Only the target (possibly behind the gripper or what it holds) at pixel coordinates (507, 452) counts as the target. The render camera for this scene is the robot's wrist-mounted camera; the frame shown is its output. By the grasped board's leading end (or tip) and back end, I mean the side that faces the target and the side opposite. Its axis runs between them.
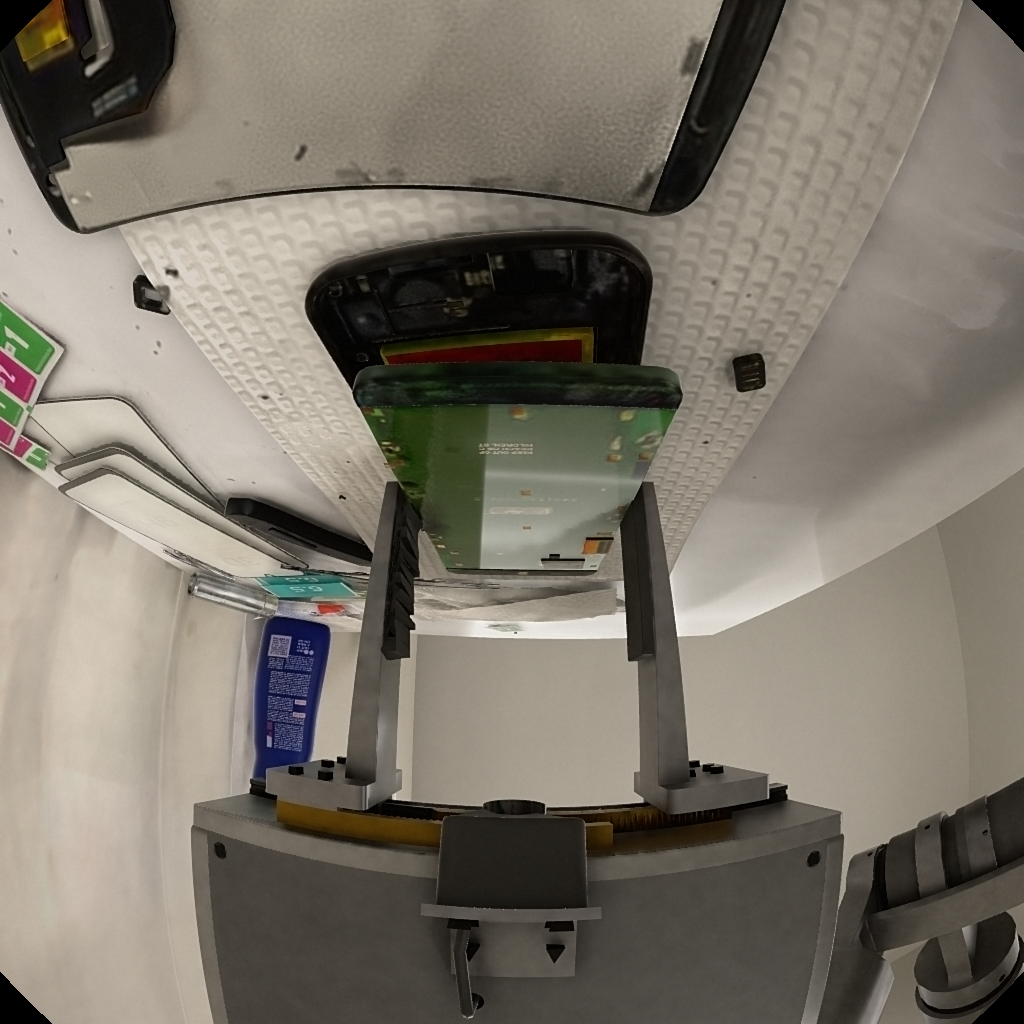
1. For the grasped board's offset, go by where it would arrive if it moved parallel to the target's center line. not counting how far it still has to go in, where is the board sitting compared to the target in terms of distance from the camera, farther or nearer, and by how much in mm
farther, 11.7 mm

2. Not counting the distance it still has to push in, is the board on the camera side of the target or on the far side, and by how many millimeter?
On the far side, 11.7 mm.

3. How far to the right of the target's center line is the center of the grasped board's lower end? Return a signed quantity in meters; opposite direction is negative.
0.0039

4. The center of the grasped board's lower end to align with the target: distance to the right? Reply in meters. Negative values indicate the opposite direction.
-0.0039

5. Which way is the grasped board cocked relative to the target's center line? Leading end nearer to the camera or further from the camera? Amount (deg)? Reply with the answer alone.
Nearer, 1°

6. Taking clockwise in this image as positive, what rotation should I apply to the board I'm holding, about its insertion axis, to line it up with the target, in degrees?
-5°

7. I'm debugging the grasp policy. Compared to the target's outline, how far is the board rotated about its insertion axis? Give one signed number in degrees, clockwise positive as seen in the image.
5°

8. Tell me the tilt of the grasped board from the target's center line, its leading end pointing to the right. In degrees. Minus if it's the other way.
1

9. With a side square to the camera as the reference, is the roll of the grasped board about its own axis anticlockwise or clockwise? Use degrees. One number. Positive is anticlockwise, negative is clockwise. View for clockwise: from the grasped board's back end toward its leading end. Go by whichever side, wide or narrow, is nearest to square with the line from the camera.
1

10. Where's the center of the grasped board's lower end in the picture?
x=520, y=506

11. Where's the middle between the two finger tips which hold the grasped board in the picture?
x=519, y=498

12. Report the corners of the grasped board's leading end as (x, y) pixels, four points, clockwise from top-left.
x=348, y=366, x=686, y=367, x=594, y=567, x=449, y=565

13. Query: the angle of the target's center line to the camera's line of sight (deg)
59°

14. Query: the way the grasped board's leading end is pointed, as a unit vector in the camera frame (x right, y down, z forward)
[0.02, -0.92, 0.38]

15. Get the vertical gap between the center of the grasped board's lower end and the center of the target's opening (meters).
0.0121 m

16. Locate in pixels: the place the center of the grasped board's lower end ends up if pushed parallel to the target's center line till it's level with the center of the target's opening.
x=520, y=471

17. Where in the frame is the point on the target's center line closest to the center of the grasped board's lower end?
x=506, y=489
